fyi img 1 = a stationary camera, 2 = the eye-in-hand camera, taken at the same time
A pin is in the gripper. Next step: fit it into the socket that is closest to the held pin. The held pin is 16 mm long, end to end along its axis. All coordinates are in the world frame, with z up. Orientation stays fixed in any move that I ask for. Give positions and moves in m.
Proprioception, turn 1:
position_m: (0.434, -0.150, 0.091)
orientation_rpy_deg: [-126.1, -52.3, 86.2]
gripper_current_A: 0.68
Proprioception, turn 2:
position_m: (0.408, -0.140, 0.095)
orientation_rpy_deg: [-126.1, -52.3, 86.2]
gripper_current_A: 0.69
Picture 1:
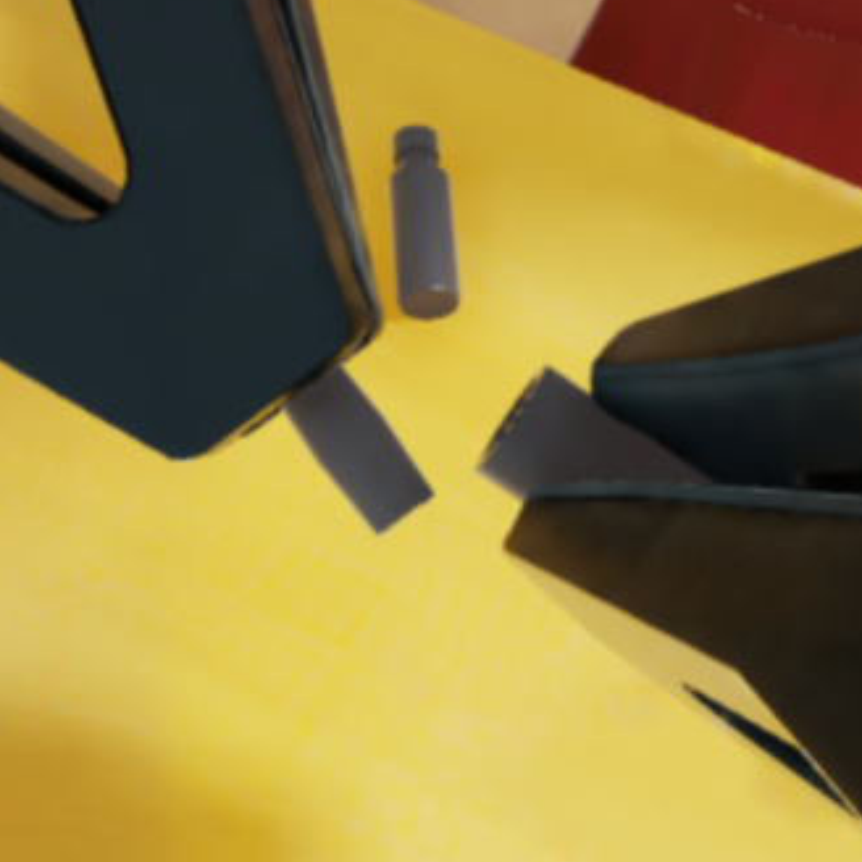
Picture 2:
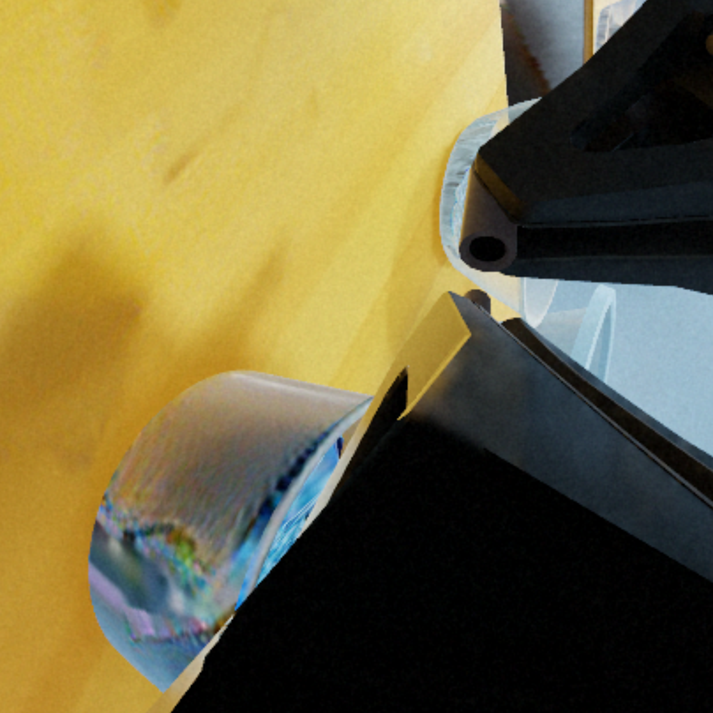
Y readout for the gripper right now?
-0.140 m
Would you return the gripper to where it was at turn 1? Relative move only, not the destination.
(0.026, -0.010, -0.004)
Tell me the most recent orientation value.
[-126.1, -52.3, 86.2]
